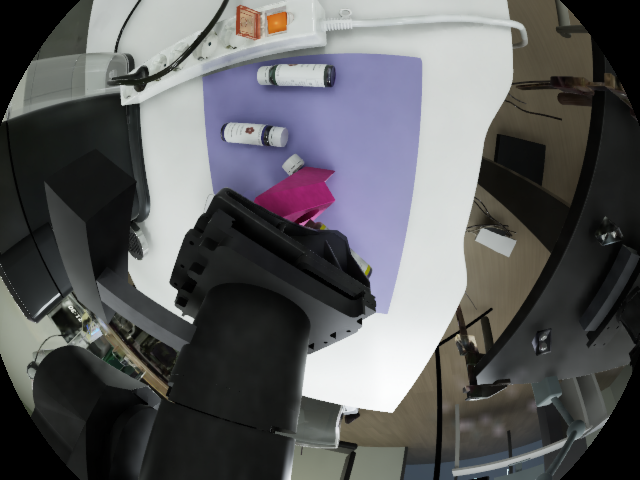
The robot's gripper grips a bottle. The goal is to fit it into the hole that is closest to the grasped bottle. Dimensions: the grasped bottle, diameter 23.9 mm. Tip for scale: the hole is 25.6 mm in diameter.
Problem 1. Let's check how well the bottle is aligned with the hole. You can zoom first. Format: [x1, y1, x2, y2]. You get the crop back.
[250, 160, 350, 260]
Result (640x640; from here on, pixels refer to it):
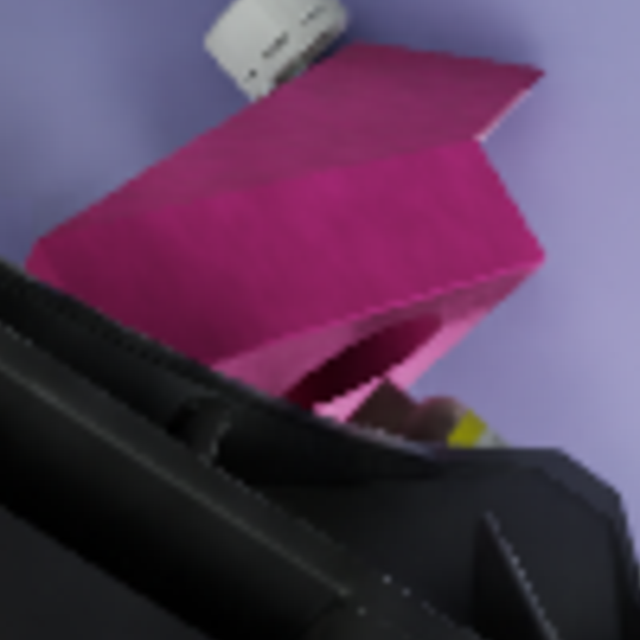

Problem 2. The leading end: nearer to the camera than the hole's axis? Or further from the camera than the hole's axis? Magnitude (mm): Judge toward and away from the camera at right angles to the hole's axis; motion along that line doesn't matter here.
Unclear from this view: somewhere between 19.0 mm nearer and 2.0 mm nearer. A closer look or another angle would help.

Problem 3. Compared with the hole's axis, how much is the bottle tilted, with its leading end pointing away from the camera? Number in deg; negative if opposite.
-13

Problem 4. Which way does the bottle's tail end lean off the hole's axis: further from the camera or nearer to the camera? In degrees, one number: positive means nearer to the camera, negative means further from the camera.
-13

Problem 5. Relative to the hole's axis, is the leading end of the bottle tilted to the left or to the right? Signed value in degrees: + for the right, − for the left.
-20

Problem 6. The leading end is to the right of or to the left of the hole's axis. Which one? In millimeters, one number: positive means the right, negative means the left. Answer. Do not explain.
-5.3

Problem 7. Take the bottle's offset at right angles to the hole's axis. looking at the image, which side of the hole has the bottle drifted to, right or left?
left

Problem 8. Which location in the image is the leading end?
(346, 420)

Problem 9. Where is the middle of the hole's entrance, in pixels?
(360, 365)

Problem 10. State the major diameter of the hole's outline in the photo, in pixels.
189

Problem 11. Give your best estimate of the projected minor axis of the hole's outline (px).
42

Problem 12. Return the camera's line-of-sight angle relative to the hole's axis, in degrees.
77

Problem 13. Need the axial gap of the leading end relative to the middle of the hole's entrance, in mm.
6.9

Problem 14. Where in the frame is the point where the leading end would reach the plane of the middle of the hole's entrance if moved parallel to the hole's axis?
(321, 375)
